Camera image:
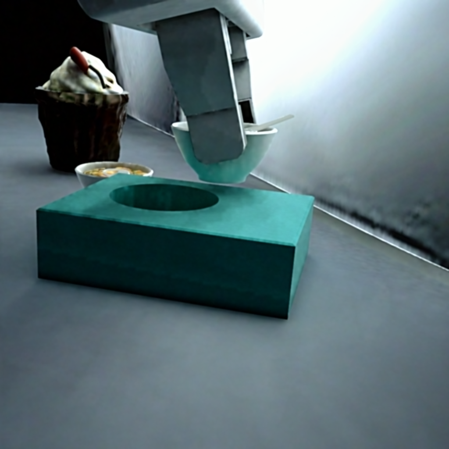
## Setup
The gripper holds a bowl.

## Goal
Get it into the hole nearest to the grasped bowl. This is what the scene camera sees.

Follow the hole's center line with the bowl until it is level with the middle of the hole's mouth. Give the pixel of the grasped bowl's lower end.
(221, 189)

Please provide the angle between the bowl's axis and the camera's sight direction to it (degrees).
79

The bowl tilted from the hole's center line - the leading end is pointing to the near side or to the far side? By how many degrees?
1° to the near side

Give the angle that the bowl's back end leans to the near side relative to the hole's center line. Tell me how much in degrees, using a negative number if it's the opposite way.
-1

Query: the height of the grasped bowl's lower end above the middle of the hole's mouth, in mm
4.5

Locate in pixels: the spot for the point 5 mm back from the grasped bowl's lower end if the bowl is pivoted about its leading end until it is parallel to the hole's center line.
(222, 167)

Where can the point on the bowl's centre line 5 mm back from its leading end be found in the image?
(222, 167)

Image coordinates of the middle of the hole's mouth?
(164, 196)

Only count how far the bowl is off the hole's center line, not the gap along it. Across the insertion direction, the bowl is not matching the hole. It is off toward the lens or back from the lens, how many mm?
Back from the lens, 16.7 mm.

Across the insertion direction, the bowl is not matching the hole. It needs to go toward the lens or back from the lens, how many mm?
Toward the lens, 16.7 mm.

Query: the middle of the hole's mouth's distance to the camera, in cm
22.2 cm

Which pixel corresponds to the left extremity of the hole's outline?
(109, 193)

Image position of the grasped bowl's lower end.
(221, 179)

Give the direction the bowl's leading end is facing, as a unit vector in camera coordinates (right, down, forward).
[-0.04, 0.96, 0.27]

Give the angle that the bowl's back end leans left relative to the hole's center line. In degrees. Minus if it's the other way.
1
